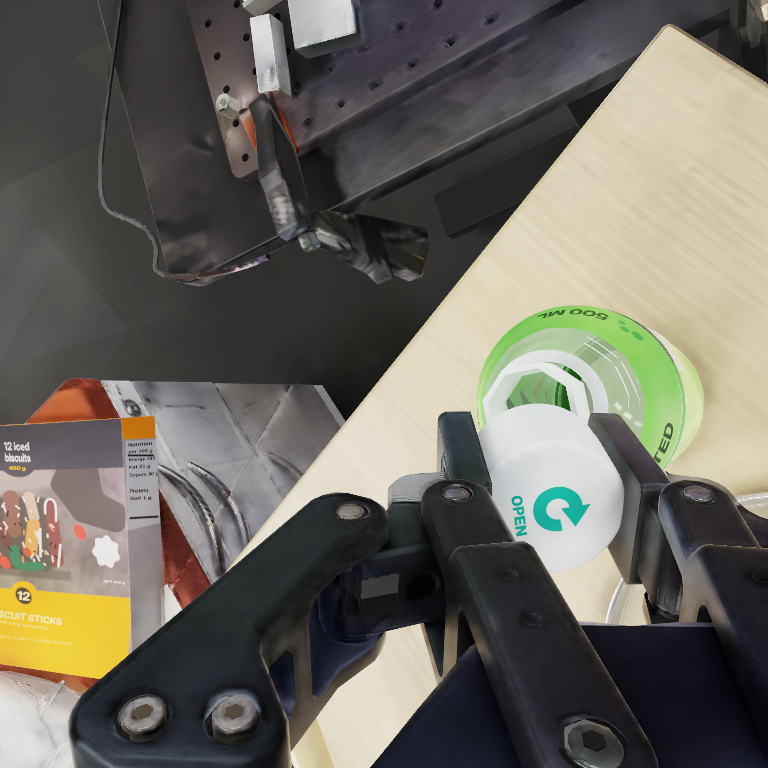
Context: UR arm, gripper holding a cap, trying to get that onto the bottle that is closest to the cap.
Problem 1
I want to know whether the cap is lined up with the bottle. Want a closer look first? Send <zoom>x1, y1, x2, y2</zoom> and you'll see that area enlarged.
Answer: <zoom>398, 230, 768, 600</zoom>
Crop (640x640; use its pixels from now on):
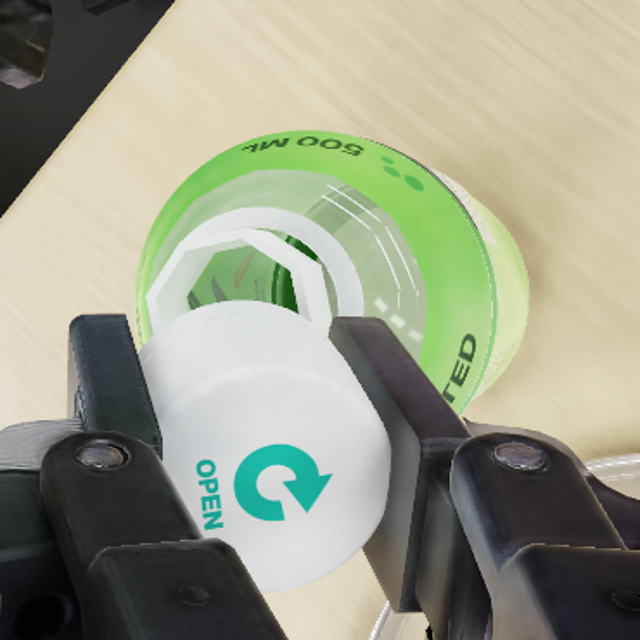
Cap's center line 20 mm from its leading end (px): x=265, y=481
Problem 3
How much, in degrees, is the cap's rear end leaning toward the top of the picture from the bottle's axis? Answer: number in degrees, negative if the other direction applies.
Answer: -19
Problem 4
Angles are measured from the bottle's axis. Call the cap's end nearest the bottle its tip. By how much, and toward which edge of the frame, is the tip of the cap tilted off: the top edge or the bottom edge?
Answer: 19° toward the top edge
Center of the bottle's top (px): x=227, y=313
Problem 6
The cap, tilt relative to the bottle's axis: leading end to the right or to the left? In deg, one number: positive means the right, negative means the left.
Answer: -24
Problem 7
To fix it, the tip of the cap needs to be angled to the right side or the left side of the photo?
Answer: It needs to be angled to the right side.
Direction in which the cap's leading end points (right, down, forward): [0.01, -0.32, 0.95]
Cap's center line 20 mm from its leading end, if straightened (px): x=189, y=422
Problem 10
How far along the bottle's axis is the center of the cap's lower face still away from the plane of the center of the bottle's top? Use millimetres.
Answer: Unclear when looking along the axis: probably 11 to 31 mm. A look from the side would help.
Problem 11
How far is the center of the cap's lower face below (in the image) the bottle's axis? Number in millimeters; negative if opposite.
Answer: +11.6
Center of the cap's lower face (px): x=233, y=407
